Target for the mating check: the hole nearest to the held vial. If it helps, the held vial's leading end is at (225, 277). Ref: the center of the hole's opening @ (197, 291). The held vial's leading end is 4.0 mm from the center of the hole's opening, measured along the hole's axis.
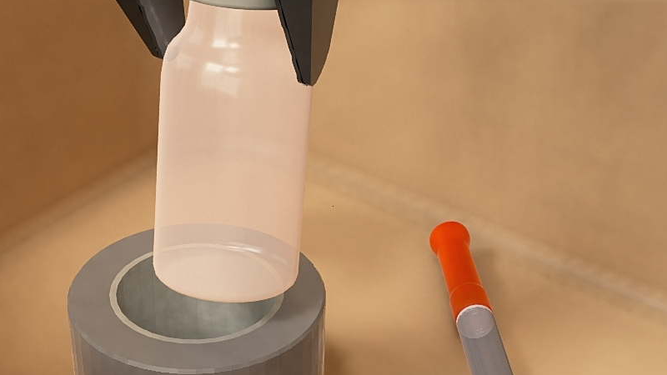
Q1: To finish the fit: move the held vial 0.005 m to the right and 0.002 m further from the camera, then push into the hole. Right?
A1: No. That move goes the wrong way. Tilt the held vial's top 5° to the left and 12° nearer to the camera, pivoting on its lower end. Shift the held vial 0.005 m to the left and 0.002 m further from the camera. Then slide it straight in.
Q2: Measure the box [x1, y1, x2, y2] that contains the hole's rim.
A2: [116, 247, 277, 339]
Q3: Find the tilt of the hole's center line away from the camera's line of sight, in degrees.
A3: 55°
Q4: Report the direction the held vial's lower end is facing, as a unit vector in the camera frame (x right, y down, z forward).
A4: [-0.08, 0.92, 0.39]
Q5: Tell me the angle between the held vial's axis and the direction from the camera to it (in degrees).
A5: 68°
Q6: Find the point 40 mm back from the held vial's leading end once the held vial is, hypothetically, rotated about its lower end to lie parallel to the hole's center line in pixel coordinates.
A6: (220, 50)
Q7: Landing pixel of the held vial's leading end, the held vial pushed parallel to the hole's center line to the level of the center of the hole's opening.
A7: (225, 298)
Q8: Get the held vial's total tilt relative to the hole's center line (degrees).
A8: 13°
